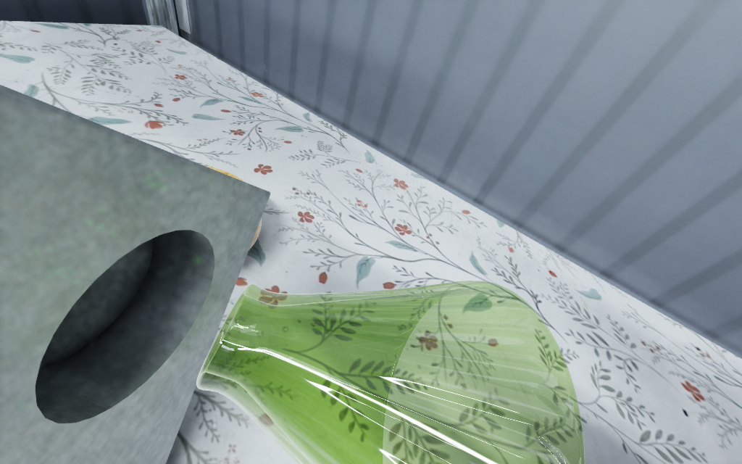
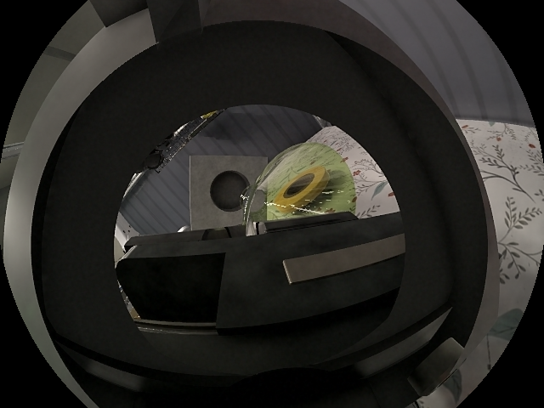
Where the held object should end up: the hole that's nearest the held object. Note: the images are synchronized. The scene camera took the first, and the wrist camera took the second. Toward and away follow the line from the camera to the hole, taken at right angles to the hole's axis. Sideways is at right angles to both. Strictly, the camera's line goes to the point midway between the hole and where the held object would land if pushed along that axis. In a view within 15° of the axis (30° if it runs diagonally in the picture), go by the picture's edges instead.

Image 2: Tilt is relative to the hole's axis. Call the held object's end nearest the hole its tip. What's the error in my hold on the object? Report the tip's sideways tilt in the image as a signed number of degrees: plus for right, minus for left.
-14°
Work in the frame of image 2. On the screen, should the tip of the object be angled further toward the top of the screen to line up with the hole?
No
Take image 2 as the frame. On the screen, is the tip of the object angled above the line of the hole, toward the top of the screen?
Yes
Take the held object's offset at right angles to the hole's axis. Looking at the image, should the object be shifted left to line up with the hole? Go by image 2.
Yes
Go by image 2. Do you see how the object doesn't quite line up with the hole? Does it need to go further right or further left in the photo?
It needs to go further left.
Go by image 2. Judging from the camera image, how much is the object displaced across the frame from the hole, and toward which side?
21 mm toward the right
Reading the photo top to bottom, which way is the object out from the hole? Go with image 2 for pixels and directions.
Toward the bottom
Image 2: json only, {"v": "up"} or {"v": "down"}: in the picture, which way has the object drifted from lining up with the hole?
{"v": "down"}
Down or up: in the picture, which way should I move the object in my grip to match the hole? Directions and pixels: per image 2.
up
